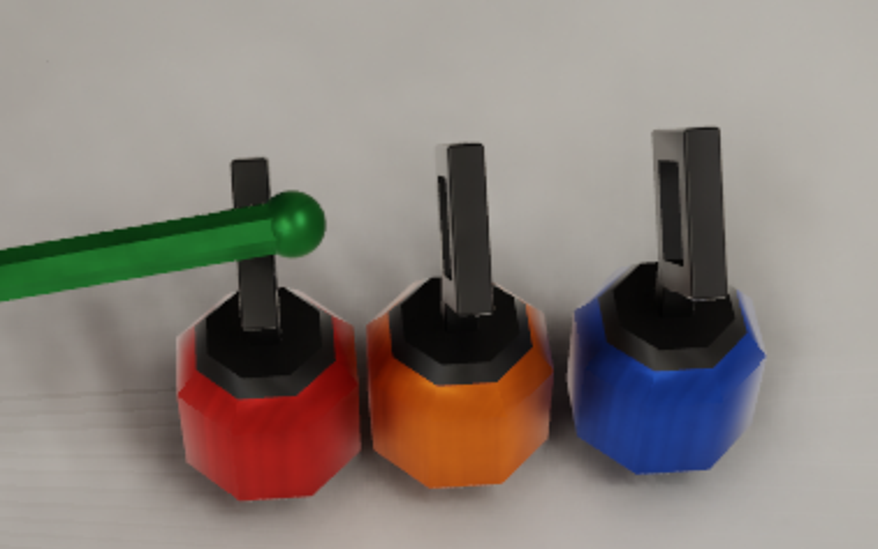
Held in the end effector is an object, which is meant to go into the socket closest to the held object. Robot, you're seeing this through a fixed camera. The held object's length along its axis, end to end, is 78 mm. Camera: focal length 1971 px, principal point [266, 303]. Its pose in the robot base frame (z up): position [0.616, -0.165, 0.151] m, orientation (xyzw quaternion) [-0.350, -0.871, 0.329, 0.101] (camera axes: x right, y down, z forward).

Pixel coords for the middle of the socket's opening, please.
[445, 227]
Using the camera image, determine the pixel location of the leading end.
[325, 218]
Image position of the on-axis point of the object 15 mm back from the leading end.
[137, 251]
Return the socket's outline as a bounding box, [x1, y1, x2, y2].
[438, 175, 453, 281]
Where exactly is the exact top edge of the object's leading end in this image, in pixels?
[320, 188]
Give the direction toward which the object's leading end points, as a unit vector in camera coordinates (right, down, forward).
[0.98, -0.17, 0.07]
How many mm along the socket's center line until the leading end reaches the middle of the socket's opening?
10.0 mm
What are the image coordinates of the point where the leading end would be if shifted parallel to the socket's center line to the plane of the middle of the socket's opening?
[452, 210]
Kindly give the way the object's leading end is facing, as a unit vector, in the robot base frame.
[-0.84, 0.54, 0.01]
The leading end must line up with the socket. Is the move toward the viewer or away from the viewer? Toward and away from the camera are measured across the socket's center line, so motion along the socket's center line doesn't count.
away
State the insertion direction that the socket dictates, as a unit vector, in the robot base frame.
[-0.76, 0.65, 0.00]
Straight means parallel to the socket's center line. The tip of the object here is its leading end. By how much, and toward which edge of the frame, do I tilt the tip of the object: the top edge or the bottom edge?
6° toward the bottom edge
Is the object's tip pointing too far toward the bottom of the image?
No
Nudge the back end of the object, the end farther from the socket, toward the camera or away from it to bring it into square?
Away from it
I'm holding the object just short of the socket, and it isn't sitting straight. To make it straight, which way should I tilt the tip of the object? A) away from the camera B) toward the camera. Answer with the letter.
B
